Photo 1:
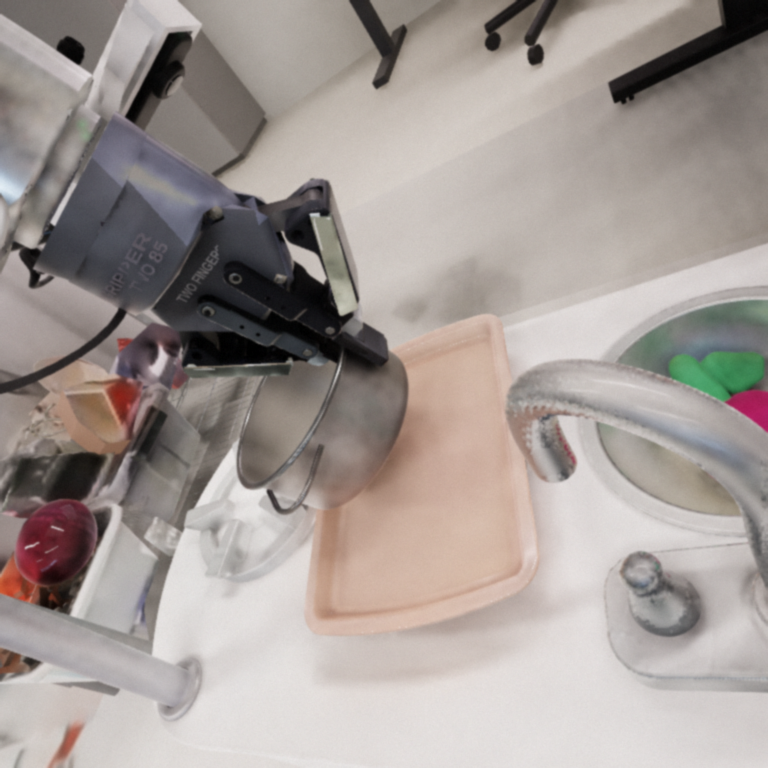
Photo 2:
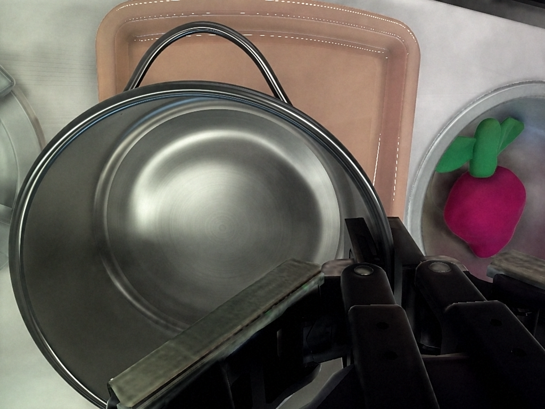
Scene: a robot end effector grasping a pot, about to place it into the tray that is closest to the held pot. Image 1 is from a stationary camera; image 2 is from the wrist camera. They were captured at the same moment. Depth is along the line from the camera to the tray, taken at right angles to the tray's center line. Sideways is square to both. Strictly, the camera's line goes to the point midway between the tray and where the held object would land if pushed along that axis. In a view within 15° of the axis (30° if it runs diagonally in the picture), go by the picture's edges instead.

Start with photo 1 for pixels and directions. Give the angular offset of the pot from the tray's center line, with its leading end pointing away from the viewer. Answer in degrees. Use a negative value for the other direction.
-9

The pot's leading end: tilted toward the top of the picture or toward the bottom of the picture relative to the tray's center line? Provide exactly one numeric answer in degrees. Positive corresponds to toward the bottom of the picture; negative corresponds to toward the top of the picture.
-14

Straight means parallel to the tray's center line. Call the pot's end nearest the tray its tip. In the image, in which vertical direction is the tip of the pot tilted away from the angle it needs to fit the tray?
Up

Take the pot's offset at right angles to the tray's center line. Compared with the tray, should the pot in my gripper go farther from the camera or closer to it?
It should go closer to the camera.

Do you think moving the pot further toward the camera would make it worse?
No
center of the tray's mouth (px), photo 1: [409, 454]
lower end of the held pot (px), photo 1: [356, 430]
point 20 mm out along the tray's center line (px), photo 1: [393, 438]
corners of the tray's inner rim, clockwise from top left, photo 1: [340, 378], [489, 313], [528, 586], [309, 631]
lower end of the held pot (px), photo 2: [222, 227]
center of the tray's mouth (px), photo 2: [266, 235]
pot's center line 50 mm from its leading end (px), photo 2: [201, 277]
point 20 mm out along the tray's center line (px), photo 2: [277, 249]
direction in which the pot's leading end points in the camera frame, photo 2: [0.04, -0.28, 0.96]
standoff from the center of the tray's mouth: 25 mm
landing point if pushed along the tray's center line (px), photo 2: [214, 210]
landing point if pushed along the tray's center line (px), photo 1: [377, 449]
